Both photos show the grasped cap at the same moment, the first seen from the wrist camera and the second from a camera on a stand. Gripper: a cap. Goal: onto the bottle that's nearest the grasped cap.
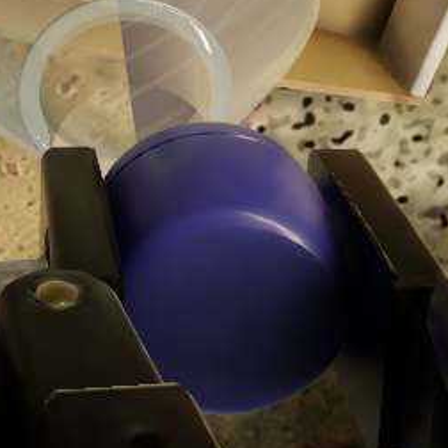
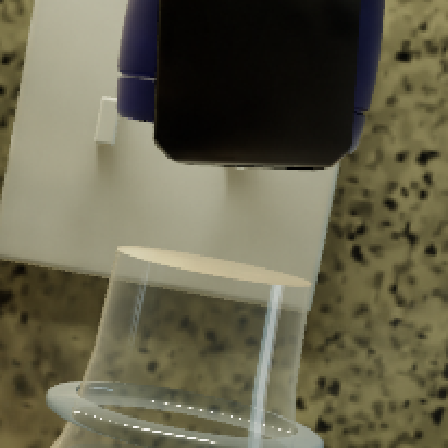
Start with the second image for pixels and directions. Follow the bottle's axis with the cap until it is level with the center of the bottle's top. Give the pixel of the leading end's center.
(211, 259)
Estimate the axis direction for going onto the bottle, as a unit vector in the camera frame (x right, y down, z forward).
[-0.18, 0.97, 0.17]
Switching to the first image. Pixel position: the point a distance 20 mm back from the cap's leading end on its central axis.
(227, 311)
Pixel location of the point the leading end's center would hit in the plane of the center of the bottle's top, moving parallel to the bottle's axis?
(189, 156)
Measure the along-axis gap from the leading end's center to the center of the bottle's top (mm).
15.0 mm
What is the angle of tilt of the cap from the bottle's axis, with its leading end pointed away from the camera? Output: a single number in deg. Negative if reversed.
1
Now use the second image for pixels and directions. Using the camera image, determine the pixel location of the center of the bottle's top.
(214, 265)
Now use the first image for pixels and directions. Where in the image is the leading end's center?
(202, 217)
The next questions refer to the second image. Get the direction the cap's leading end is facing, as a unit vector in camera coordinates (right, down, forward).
[-0.16, 0.98, 0.15]
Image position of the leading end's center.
(235, 135)
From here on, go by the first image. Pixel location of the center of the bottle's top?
(133, 157)
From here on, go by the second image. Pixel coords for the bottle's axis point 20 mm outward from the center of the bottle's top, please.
(246, 94)
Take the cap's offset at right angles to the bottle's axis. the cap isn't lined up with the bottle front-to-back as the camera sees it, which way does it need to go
forward, toward the camera
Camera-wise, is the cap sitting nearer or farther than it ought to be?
farther
